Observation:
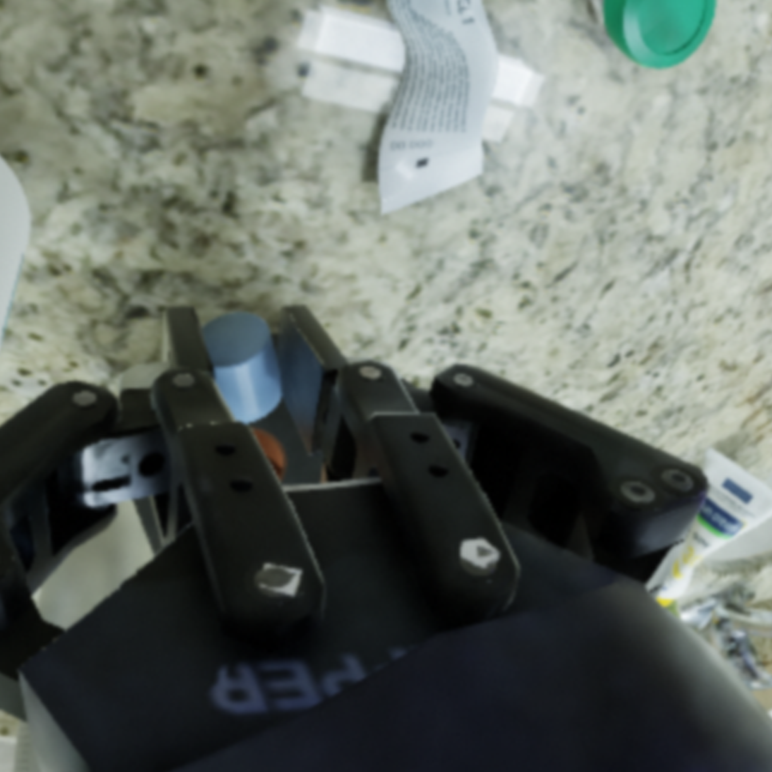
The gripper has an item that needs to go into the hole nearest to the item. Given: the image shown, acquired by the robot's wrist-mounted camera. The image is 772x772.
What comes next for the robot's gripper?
Tilt the item's tail end 7 deg toward the camera, pivoting on its leading end. Move the item 4.5 mm left and 10.3 mm toward the camera. Then push it straight in.
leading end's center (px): (244, 394)
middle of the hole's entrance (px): (242, 465)
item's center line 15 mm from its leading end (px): (233, 352)
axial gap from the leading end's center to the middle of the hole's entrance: 17.1 mm
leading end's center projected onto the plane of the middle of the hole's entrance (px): (251, 431)
